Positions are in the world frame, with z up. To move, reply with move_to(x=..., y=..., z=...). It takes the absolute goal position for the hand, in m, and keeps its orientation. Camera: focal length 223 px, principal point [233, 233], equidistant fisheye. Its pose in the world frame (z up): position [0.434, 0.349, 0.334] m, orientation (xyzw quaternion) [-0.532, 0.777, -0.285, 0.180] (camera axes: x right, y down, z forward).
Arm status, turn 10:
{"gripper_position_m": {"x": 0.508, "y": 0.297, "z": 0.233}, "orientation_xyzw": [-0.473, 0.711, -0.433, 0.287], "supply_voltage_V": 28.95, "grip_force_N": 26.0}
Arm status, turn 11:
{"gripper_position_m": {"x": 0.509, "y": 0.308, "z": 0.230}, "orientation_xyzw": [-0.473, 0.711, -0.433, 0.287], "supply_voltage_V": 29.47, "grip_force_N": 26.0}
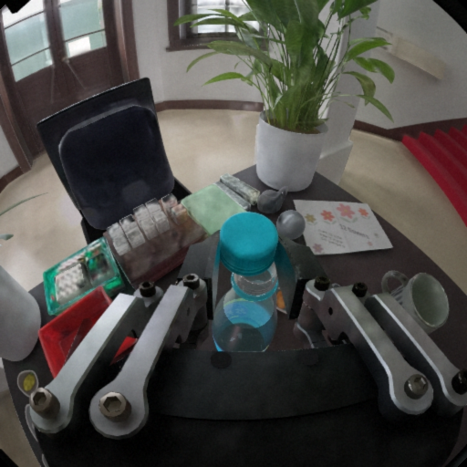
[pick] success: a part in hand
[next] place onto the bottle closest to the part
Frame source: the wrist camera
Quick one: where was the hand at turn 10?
{"x": 0.508, "y": 0.297, "z": 0.233}
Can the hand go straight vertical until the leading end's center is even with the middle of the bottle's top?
move_to(x=0.509, y=0.308, z=0.225)
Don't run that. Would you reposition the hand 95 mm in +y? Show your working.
Now at {"x": 0.509, "y": 0.308, "z": 0.230}
Move by {"x": 0.000, "y": 0.095, "z": 0.000}
x: 0.509 + 0.000 = 0.509
y: 0.308 + 0.095 = 0.403
z: 0.230 + 0.000 = 0.230
So: move_to(x=0.509, y=0.403, z=0.230)
